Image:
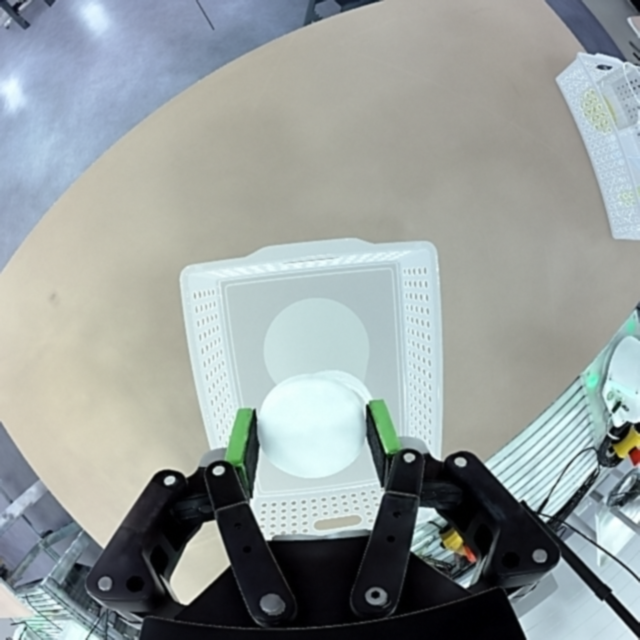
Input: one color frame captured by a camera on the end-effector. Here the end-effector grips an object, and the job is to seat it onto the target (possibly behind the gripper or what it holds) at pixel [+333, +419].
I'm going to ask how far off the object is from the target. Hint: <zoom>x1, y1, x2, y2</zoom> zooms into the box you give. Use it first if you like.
<zoom>220, 270, 480, 530</zoom>
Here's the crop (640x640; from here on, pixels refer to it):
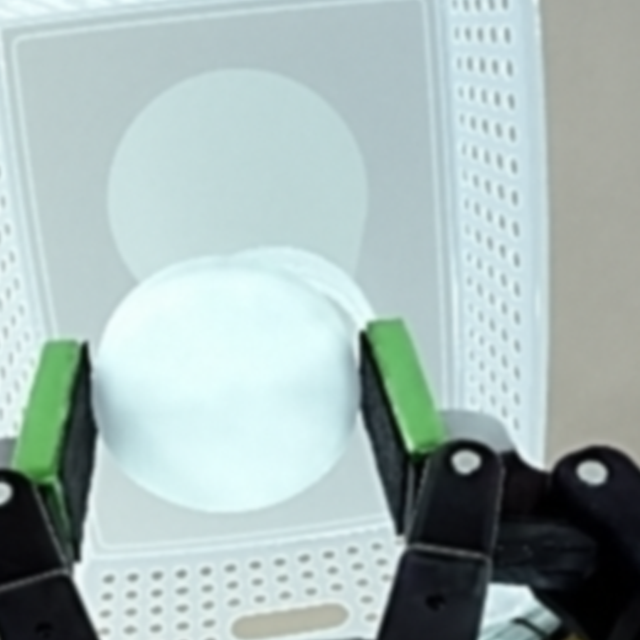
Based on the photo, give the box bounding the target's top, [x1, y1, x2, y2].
[170, 265, 384, 460]
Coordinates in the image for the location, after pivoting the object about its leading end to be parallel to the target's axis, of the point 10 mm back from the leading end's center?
(227,396)
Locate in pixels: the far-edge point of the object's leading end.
(244,479)
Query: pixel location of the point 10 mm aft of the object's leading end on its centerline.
(226,396)
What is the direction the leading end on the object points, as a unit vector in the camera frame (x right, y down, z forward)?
[-0.05, -0.13, 0.99]
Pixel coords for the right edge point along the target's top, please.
(386,348)
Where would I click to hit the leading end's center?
(225,374)
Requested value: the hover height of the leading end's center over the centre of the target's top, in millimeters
1.1
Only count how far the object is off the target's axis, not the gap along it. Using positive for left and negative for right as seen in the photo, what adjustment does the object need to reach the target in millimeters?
-11.2 mm
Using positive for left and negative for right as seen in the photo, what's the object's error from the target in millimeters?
+11.2 mm
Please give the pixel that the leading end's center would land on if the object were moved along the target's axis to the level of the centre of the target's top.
(225,372)
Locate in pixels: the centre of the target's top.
(279,368)
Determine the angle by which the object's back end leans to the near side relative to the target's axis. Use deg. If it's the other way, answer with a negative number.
0
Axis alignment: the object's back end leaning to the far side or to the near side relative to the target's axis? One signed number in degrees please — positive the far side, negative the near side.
0
